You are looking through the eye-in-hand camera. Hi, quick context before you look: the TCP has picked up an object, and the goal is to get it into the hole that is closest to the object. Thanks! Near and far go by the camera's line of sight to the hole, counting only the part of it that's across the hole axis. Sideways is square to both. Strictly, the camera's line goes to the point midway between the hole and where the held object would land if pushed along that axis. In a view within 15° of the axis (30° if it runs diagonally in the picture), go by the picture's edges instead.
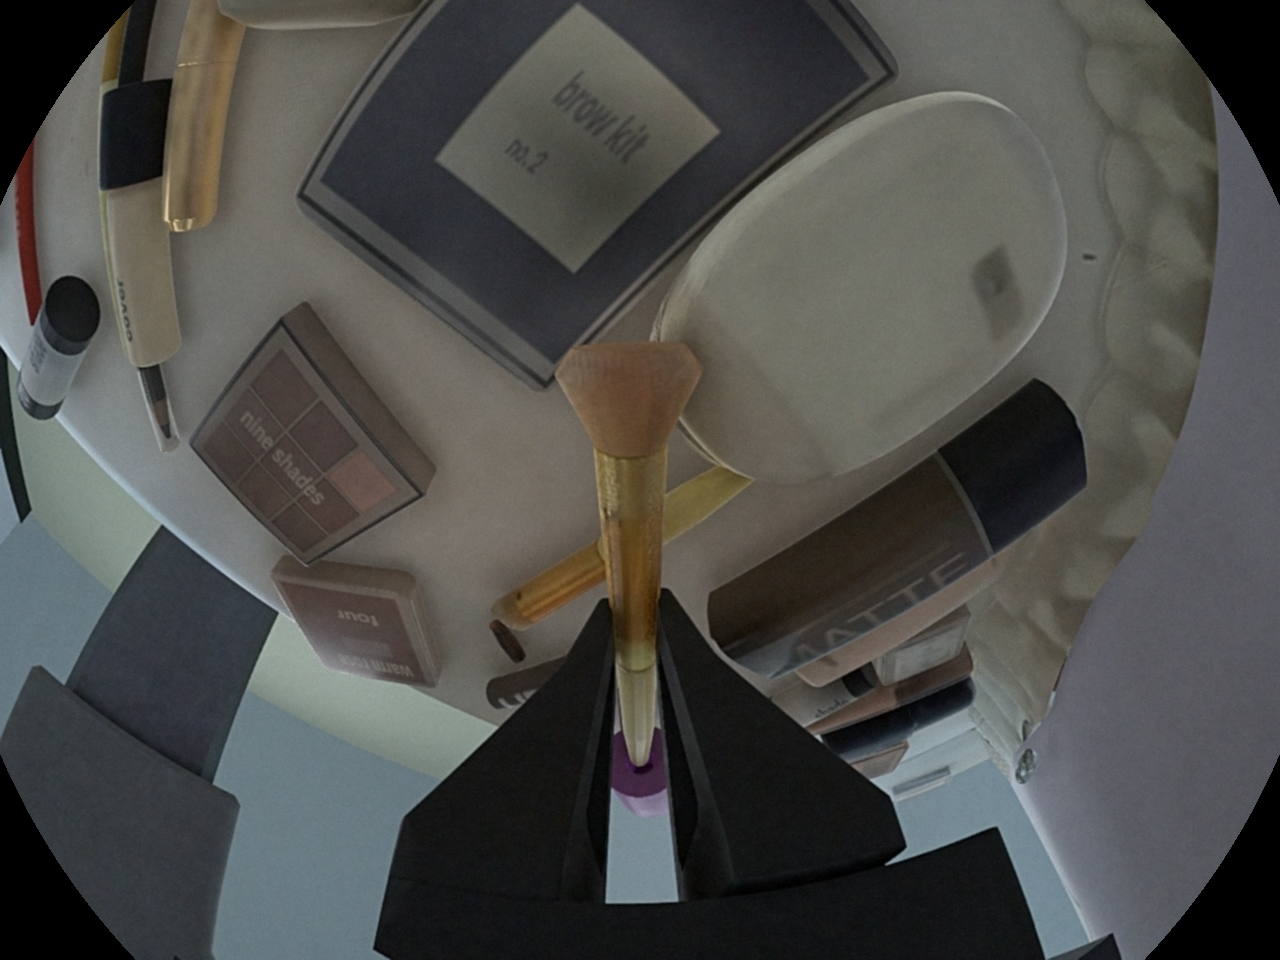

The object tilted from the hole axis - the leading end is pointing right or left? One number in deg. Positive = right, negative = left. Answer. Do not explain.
-6
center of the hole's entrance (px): (639, 759)
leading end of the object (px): (639, 758)
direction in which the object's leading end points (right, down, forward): [0.03, 0.80, 0.59]
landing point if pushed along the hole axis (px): (639, 760)
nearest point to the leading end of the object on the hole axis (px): (639, 758)
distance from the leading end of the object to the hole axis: 0.1 mm
